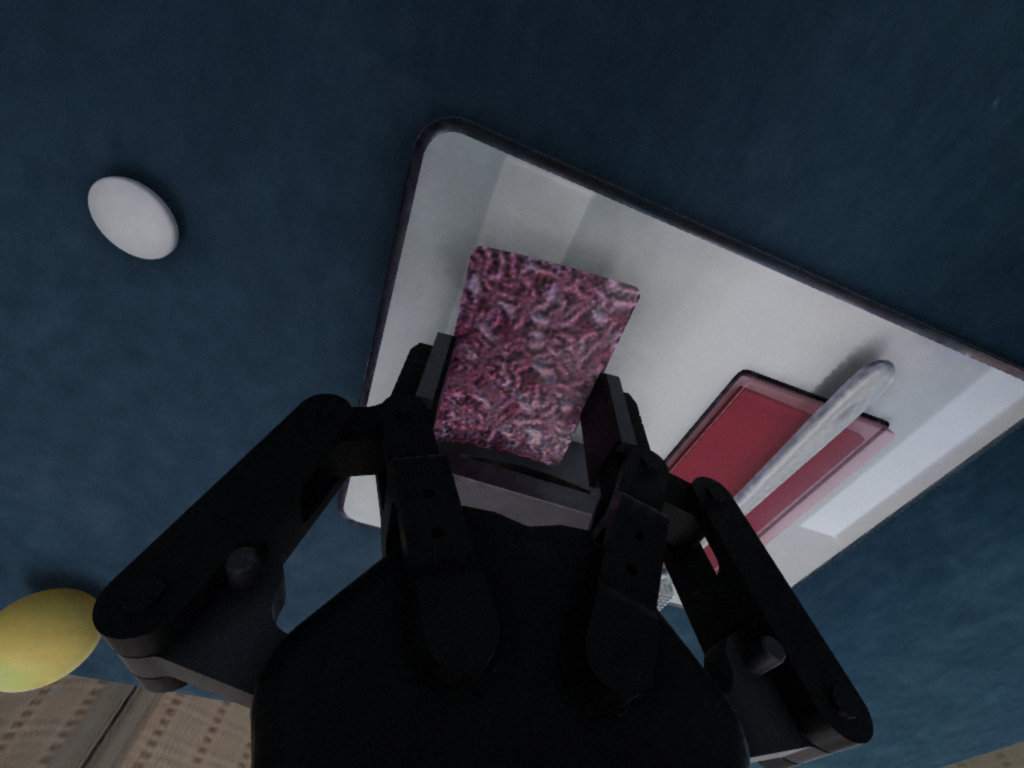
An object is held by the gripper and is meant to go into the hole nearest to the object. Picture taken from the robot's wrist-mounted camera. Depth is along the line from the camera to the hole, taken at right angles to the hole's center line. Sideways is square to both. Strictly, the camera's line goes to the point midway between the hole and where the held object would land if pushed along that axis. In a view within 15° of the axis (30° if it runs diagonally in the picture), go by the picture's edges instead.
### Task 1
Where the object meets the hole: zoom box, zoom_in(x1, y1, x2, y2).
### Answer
zoom_in(350, 240, 670, 560)
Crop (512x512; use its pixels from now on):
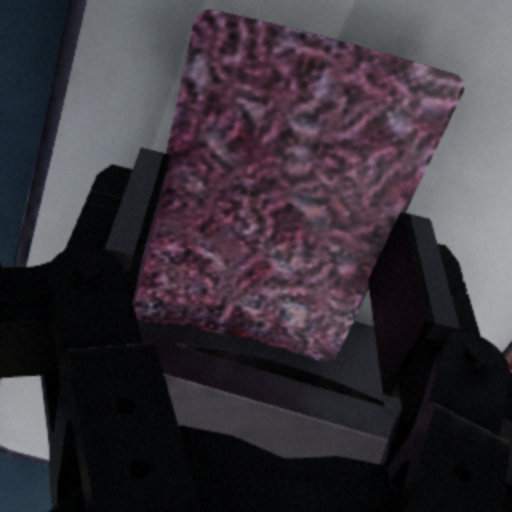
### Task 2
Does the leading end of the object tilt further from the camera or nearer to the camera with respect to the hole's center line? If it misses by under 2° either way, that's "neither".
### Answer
further
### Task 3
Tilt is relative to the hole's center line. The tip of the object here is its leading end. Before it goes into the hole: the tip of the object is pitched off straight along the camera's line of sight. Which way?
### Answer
Away from the lens
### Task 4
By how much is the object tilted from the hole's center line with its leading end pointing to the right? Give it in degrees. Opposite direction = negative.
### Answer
5
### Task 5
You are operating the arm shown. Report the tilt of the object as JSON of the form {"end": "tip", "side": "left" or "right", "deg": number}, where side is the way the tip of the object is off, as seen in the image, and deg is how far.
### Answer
{"end": "tip", "side": "right", "deg": 5}
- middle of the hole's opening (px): (288, 371)
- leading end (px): (233, 338)
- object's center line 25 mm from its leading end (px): (257, 269)
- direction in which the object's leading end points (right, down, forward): [-0.26, 0.77, 0.58]
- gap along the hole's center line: 3 mm
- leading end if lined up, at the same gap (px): (293, 363)
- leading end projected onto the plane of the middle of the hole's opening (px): (229, 347)
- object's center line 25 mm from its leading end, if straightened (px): (267, 270)
